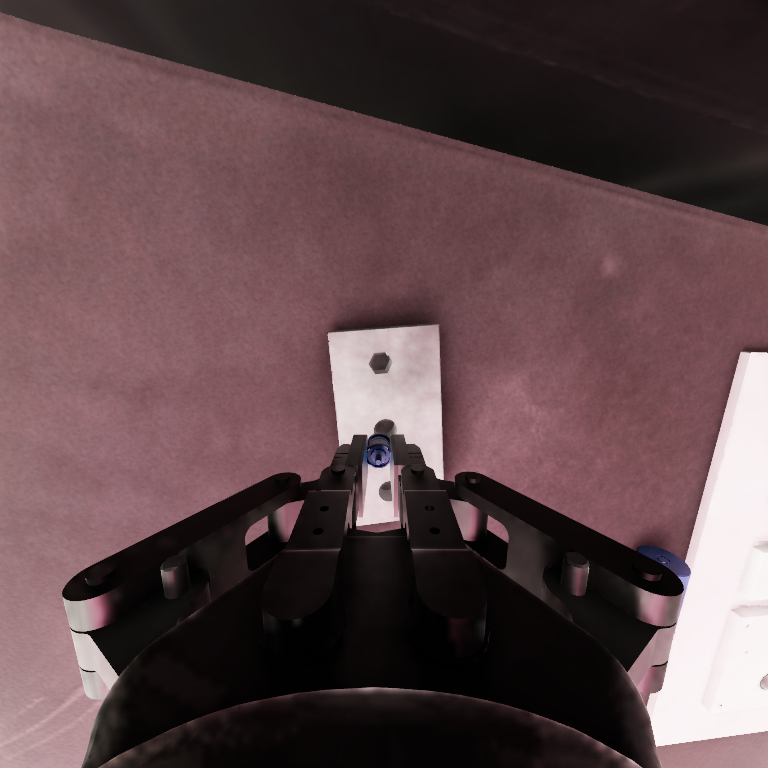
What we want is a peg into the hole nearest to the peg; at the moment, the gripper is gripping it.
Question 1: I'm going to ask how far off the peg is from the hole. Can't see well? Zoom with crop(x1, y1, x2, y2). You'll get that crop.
crop(330, 390, 430, 490)
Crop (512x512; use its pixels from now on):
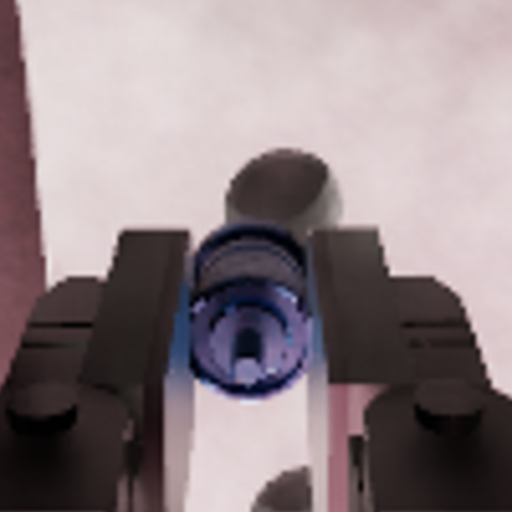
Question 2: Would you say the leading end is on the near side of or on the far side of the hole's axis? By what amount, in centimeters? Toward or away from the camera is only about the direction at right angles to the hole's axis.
Near side, 0.4 cm
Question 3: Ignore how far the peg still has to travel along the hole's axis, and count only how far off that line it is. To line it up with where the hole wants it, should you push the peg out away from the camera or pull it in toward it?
Push out
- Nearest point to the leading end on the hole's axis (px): (312, 293)
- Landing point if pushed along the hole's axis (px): (231, 191)
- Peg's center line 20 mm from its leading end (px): (247, 359)
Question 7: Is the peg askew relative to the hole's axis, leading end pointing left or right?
Right
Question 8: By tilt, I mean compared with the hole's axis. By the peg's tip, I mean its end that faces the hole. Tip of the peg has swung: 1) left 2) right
2
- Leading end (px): (251, 276)
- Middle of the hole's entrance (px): (284, 206)
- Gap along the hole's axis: 2.6 cm
